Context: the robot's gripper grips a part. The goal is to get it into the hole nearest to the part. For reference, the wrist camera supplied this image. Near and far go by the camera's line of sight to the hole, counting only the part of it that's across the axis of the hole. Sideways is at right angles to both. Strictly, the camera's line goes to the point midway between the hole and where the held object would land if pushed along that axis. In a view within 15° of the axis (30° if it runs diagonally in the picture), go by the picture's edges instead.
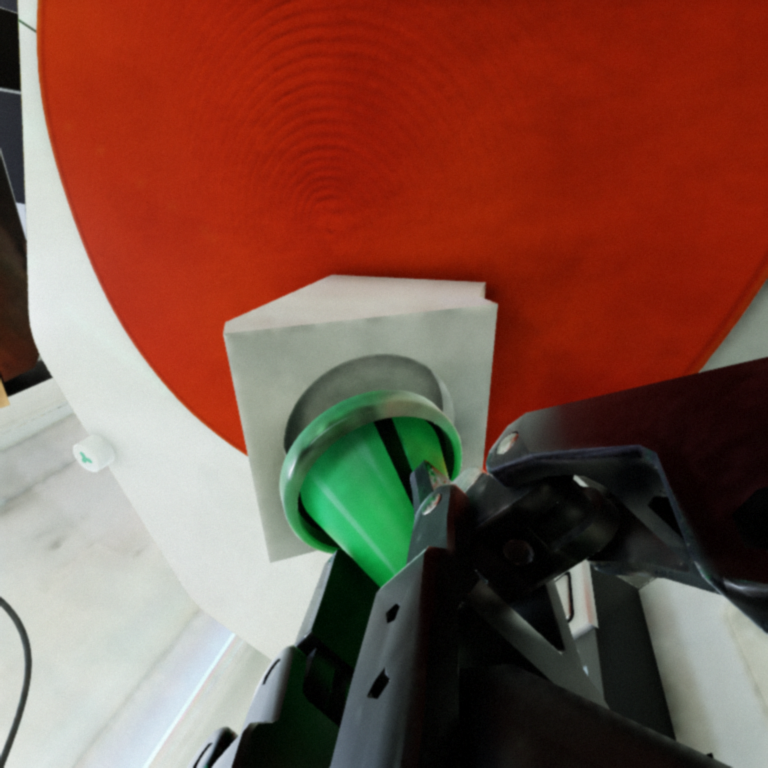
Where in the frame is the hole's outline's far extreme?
(403, 496)

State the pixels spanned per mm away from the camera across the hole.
2.0

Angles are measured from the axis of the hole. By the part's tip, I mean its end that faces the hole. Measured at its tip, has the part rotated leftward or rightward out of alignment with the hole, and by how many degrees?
Leftward, 2°

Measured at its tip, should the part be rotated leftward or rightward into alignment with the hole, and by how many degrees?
Rightward, 2°

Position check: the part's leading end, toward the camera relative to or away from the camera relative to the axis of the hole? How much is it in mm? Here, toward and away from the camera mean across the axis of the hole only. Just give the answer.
away, 5.5 mm

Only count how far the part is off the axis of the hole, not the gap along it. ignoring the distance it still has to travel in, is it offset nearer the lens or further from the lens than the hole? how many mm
further from the lens, 5.5 mm

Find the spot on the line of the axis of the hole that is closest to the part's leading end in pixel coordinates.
(381, 450)

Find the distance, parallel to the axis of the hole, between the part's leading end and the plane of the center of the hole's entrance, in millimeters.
9.6 mm

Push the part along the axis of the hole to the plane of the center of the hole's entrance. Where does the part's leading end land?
(365, 455)

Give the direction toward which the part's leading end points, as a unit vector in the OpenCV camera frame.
[-0.38, -0.46, 0.81]

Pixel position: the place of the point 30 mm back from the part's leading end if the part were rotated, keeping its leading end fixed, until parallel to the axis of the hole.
(397, 522)

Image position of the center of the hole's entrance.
(374, 437)

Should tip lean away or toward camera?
away

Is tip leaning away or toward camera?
toward

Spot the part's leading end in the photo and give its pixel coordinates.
(371, 468)
